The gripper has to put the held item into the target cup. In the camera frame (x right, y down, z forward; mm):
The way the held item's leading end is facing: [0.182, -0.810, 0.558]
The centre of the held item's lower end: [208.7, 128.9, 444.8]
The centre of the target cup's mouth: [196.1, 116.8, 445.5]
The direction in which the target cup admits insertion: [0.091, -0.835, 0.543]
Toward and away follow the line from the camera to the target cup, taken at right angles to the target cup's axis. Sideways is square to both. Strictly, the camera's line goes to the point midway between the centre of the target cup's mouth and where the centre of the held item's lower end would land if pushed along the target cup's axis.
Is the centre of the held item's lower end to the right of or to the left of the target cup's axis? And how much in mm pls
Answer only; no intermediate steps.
right, 10.0 mm
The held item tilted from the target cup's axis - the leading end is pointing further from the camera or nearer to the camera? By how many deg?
further, 3°
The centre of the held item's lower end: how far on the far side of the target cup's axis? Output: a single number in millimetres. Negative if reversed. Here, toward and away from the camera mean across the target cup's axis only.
10.9
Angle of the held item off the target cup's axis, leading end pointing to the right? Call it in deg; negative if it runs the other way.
4
